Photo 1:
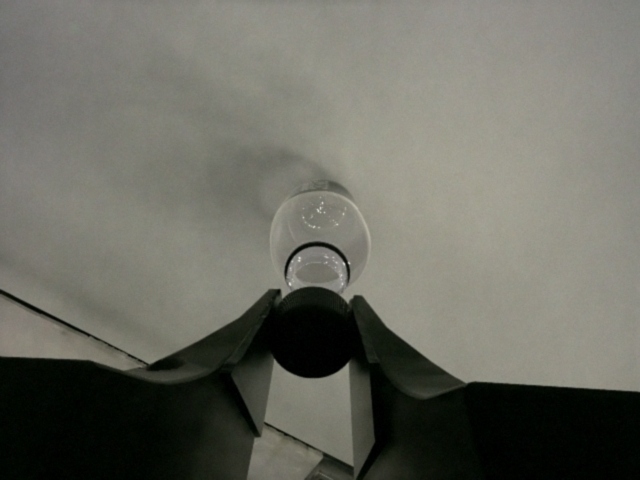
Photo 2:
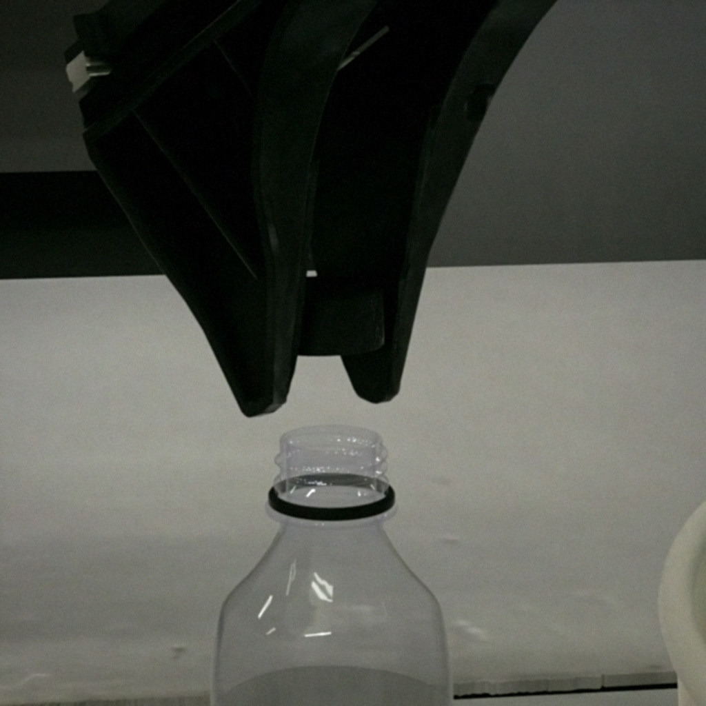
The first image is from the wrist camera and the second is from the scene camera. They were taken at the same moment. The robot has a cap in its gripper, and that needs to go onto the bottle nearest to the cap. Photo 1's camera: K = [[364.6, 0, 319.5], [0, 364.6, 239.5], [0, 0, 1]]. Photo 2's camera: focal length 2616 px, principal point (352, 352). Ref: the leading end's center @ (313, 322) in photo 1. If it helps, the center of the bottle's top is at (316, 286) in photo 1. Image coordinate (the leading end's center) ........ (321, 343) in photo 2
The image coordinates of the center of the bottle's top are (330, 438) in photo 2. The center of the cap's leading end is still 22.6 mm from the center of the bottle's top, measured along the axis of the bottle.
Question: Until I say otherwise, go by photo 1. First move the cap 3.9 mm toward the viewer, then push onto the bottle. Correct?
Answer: Yes. It's already straight, so go ahead.
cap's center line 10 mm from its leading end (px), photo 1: (312, 337)
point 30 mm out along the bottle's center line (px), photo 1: (314, 323)
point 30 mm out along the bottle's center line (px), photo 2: (330, 316)
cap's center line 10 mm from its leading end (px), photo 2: (321, 302)
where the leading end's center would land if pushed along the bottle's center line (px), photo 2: (322, 434)
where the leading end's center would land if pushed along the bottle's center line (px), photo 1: (315, 295)
